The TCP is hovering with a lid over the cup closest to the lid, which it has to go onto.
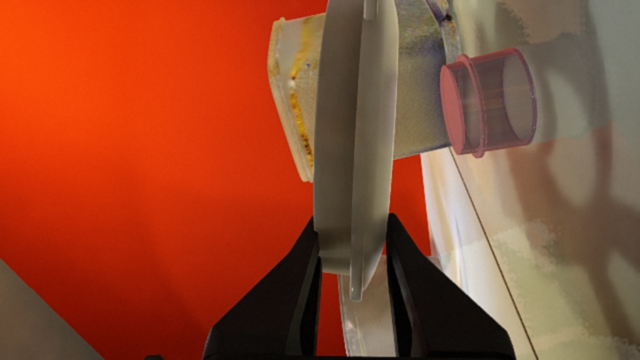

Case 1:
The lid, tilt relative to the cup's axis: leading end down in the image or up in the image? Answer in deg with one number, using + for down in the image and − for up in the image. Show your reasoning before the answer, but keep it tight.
Leading end at (389, 135)
20 mm back along its center line: (345, 133)
If it were straight, that would be at (346, 144)
The difference has a component of 10.5 px up in the image
At about 2.2 px/mm, that's 10.5 / 2.2 = 4.8 mm
Its rear end leans asin(4.8 / 20) = 14° that way, so its leading end points down in the image
Answer: 14
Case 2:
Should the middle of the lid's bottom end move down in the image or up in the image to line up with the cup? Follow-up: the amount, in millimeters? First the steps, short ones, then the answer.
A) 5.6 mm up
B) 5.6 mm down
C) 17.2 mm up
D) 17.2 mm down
Leading end at (389, 135), cup at (450, 110)
Gap along the axis ≈ 28.1 mm
Pushed straight on, it lands at (453, 123)
Its miss has a component of 12.8 px down in the image
Scale that way ≈ 2.27 px/mm
Offset = 12.8 / 2.27 = 5.6 mm
Answer: A
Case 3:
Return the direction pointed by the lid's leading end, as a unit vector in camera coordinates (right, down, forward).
[0.99, 0.06, -0.12]
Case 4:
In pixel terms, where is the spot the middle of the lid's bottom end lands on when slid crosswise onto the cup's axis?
(387, 123)
